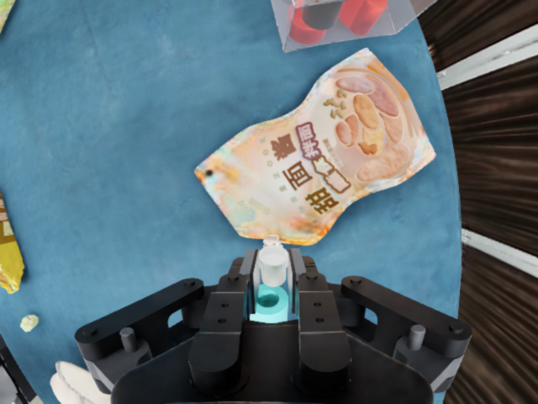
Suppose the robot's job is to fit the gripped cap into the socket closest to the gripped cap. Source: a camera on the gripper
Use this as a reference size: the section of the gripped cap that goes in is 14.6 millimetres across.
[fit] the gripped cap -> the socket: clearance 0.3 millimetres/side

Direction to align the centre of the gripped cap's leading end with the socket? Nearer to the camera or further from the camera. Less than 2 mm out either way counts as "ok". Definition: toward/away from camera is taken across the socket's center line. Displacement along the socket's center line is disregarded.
further
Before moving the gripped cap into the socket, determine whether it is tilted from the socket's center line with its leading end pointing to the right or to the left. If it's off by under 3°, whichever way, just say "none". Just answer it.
none
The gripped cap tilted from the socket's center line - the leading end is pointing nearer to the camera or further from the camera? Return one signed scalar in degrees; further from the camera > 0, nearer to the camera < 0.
0
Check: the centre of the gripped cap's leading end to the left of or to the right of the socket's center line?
right
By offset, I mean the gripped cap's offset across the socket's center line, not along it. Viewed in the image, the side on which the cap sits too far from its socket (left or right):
Right
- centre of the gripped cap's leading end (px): (273, 278)
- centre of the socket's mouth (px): (267, 298)
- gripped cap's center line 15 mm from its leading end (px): (273, 260)
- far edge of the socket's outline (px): (267, 289)
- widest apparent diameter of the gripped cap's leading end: 24 px
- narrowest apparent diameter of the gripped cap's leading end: 18 px
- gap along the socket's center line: 23 mm
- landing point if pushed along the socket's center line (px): (273, 301)
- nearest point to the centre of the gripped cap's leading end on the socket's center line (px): (267, 275)
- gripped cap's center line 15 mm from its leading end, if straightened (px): (273, 260)
